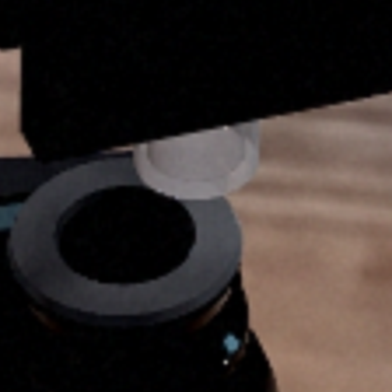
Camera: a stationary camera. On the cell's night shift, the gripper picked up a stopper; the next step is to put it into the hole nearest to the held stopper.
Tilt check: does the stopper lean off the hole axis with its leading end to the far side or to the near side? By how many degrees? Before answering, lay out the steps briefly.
If it were straight, the stopper would be seen about 47° from end-on
It's seen about 51° from end-on
Its rear end leans 51 - 47 = 4° to the far side, so its leading end points to the near side
=> near side, 4 degrees
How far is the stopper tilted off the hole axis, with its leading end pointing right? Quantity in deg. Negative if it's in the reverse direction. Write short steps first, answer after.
Leading end at (196, 160)
10 mm back along its center line: (193, 62)
If it were straight, that would be at (194, 66)
The difference has a component of 0.4 px left
At about 12.83 px/mm, that's 0.4 / 12.83 = 0.0 mm
Its rear end leans asin(0.0 / 10) = 0° that way
=> 0
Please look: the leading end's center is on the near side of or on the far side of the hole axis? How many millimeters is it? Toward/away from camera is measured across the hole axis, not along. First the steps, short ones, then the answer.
Leading end at (196, 160), hole at (125, 234)
Gap along the axis ≈ 6.0 mm
Pushed straight in, it lands at (198, 215)
Its miss has a component of 16.8 px to the far side
Scale that way ≈ 8.52 px/mm
Offset = 16.8 / 8.52 = 2.0 mm
=> far side, 2.0 mm
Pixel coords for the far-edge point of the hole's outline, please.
(123, 188)
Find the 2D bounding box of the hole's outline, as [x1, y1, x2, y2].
[58, 189, 192, 282]
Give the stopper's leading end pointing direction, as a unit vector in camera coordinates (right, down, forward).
[-0.01, 0.73, 0.68]
